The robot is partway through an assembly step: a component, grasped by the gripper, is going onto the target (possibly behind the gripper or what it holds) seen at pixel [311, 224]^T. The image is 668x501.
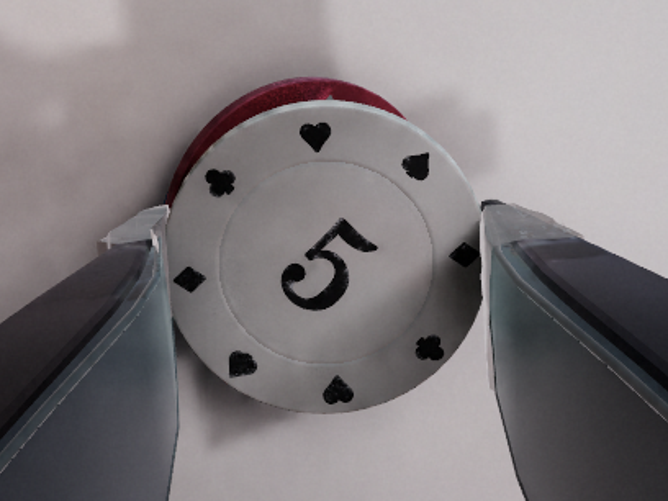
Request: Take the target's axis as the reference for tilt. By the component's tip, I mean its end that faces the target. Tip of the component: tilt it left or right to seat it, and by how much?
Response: Left by 24°

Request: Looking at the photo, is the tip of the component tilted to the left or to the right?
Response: To the right.

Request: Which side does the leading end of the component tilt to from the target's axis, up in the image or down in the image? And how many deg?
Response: up, 1 deg

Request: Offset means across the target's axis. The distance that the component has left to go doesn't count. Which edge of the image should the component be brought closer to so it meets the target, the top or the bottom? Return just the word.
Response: top

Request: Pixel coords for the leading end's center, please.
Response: (325, 256)

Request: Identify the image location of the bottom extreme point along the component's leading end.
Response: (325, 402)

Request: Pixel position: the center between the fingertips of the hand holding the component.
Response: (325, 245)

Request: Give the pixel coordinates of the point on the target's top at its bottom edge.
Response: (311, 362)

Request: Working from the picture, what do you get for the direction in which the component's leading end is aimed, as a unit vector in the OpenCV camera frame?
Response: [-0.02, -0.18, 0.98]

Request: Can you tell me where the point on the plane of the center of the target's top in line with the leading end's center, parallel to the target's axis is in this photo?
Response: (294, 232)

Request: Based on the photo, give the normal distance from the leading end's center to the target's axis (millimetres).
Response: 2.5 mm
